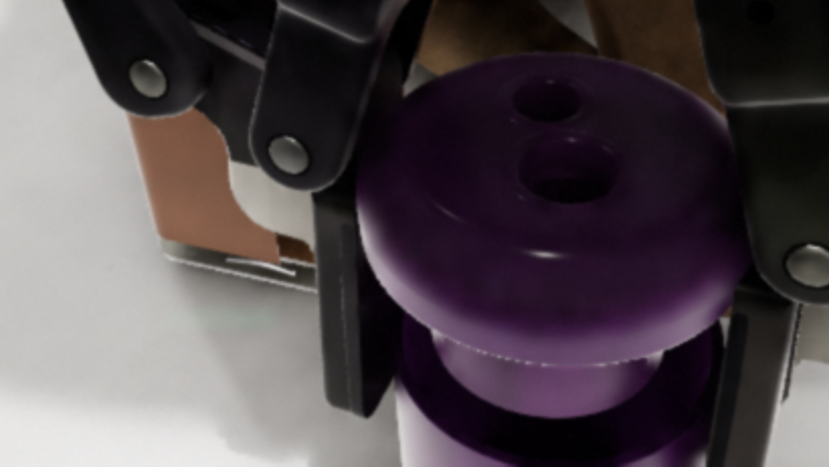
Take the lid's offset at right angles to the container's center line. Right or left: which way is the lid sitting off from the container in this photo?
left
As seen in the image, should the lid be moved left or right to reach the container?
Right
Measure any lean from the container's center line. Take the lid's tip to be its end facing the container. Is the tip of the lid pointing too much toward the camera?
Yes
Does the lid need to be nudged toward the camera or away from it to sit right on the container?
Away from it
